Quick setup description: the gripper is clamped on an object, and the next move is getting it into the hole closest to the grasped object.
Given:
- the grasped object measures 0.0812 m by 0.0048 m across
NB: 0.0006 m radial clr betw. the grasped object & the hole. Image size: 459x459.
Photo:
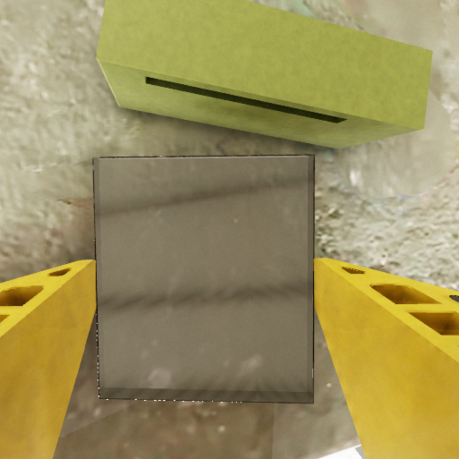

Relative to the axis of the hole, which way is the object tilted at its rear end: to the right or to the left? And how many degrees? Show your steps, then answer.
Leading end at (202, 156)
50 mm back along its center line: (204, 288)
If it were straight, that would be at (183, 290)
The difference has a component of 20.1 px to the right
At about 2.68 px/mm, that's 20.1 / 2.68 = 7.5 mm
Its rear end leans asin(7.5 / 50) = 9° that way, so its leading end points to the left
Answer: 9° right

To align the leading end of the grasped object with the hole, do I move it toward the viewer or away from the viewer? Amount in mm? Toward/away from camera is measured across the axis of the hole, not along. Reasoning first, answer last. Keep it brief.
Leading end at (202, 156), hole at (249, 101)
Gap along the axis ≈ 25.0 mm
Pushed straight in, it lands at (212, 91)
Its miss has a component of 6.8 px toward the viewer
Scale that way ≈ 1.1 px/mm
Offset = 6.8 / 1.1 = 6.2 mm
Answer: 6.2 mm away

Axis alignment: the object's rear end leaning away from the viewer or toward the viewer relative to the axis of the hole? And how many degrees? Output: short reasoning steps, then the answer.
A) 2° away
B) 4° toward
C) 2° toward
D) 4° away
If it were straight, the object would be seen about 80° from end-on
It's seen about 84° from end-on
Its rear end leans 84 - 80 = 4° away from the viewer, so its leading end points toward the viewer
Answer: D

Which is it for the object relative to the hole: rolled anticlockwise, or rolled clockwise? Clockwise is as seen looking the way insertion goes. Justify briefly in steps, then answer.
Across its leading end, its midline runs from (95, 157) to (311, 154)
Matched to the hole, that would run from (89, 155) to (303, 156)
So it's rolled about 9° anticlockwise
Answer: Anticlockwise
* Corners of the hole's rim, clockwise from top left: (144, 76), (347, 119), (337, 123), (145, 83)
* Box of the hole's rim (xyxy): [144, 76, 347, 123]
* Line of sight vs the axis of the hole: 67°
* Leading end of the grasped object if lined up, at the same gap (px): (241, 163)
